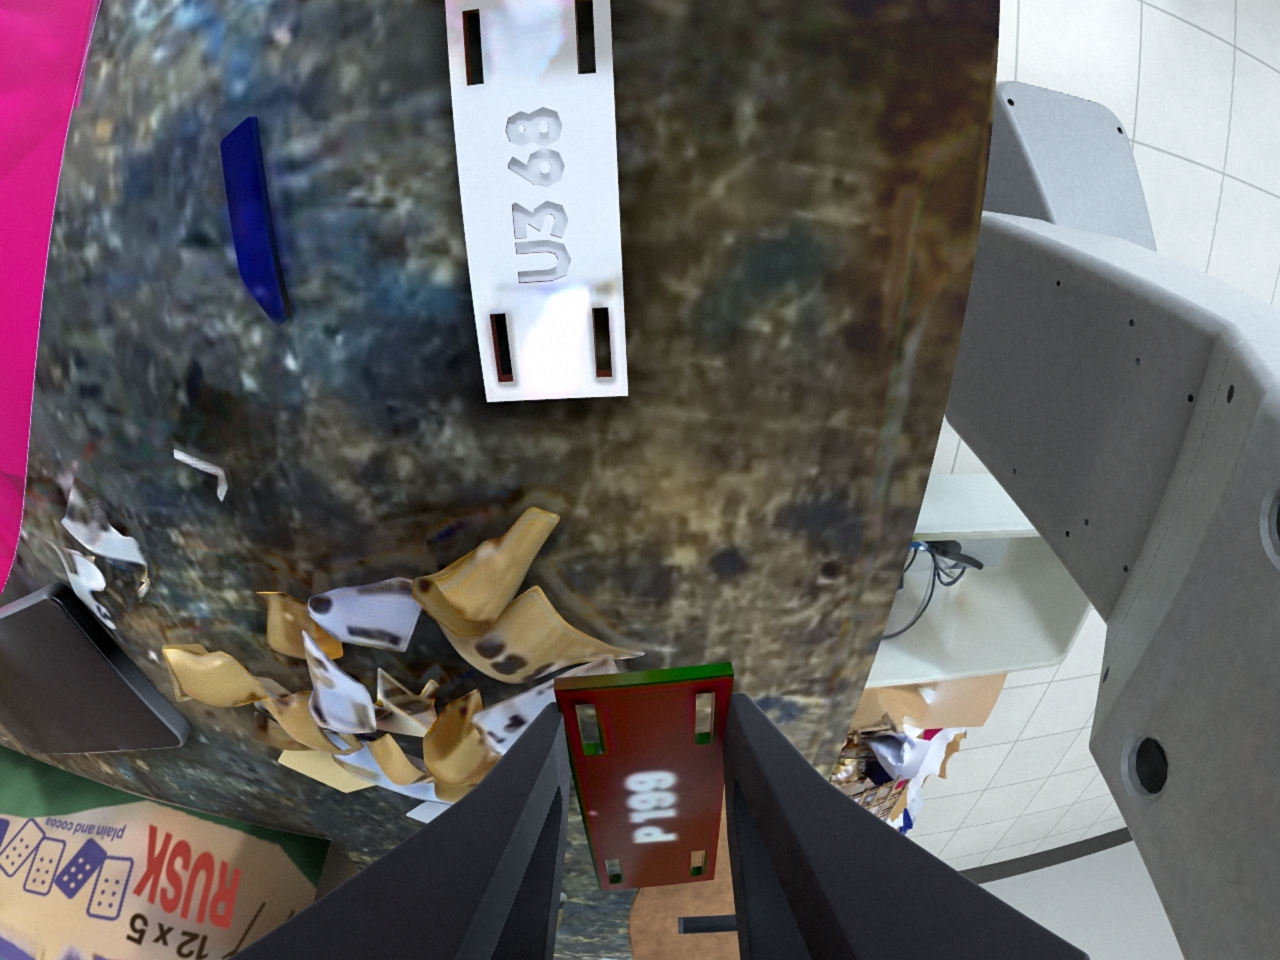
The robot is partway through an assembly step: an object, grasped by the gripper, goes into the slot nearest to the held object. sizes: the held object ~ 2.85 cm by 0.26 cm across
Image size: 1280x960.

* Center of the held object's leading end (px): (656, 881)
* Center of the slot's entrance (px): (739, 922)
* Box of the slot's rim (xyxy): [683, 909, 796, 933]
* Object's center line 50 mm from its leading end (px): (649, 778)
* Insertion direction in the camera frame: [0.06, 0.86, 0.51]
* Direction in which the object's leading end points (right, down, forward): [0.04, 0.86, 0.51]
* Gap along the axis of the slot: 23.1 mm
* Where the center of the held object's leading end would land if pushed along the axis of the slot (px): (659, 912)
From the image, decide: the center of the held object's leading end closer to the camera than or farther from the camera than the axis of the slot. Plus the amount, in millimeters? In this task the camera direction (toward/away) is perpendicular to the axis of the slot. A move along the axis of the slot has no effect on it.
Farther, 2.7 mm
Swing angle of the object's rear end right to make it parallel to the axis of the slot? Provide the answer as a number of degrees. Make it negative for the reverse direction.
-0.9
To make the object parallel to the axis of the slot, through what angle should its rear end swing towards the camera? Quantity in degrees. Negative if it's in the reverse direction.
0.2
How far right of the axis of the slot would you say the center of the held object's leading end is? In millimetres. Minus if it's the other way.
-22.0
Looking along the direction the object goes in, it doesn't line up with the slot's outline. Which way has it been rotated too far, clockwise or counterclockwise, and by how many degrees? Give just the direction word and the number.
counterclockwise 5.6
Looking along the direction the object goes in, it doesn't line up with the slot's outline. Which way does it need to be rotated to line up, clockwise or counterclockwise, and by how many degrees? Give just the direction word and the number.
clockwise 5.6
